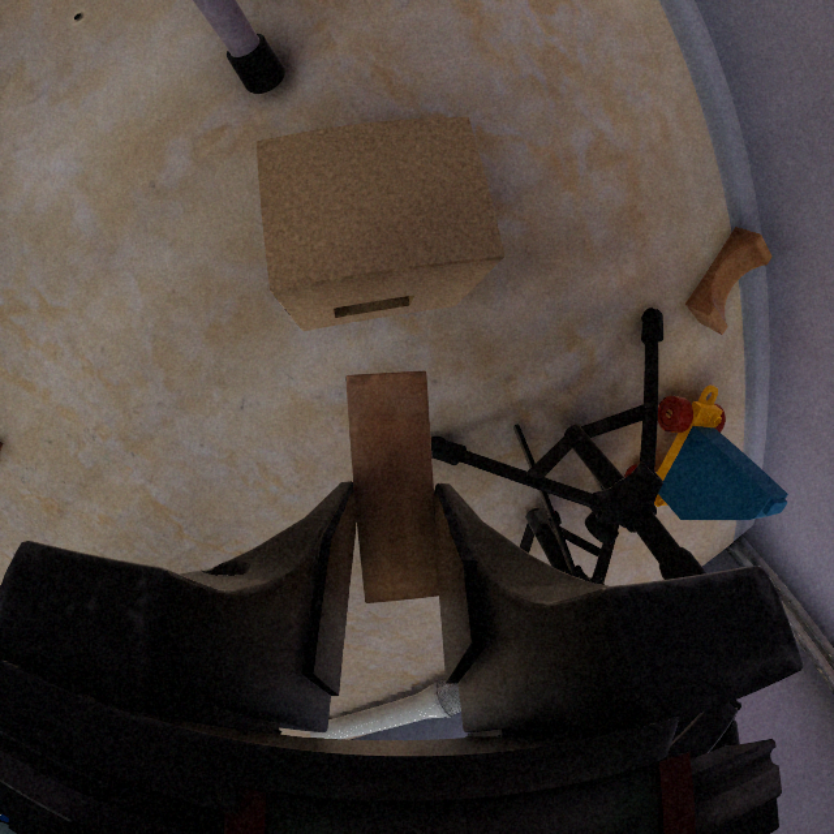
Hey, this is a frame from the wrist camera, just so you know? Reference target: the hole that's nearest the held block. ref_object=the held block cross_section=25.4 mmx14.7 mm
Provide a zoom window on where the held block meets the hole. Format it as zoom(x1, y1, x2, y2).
zoom(50, 230, 490, 670)
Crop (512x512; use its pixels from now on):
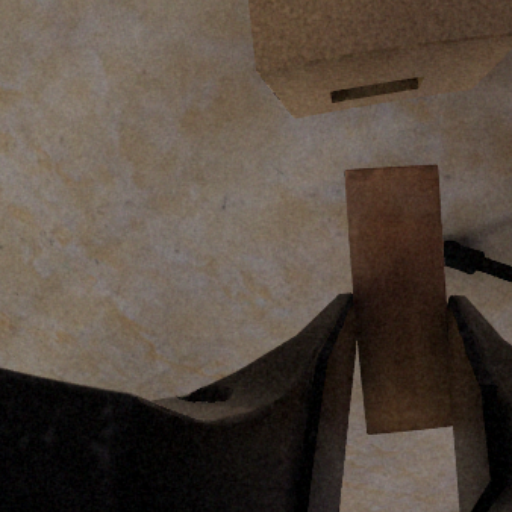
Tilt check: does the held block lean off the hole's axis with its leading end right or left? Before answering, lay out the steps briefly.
Leading end at [390, 168]
50 mm back along its center line: [401, 341]
If it were straight, that would be at [421, 338]
The difference has a component of 20.1 px left
At about 3.44 px/mm, that's 20.1 / 3.44 = 5.8 mm
Its tail end leans asin(5.8 / 50) = 7° that way, so its leading end points right
Answer: right
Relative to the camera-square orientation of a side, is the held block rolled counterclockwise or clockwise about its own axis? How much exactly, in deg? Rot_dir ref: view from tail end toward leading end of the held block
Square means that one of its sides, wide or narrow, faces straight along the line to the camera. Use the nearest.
clockwise, 3 degrees
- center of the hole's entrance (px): [376, 89]
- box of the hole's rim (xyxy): [328, 76, 425, 103]
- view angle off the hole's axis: 78 degrees
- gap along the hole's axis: 22.5 mm
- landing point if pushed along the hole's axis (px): [376, 91]
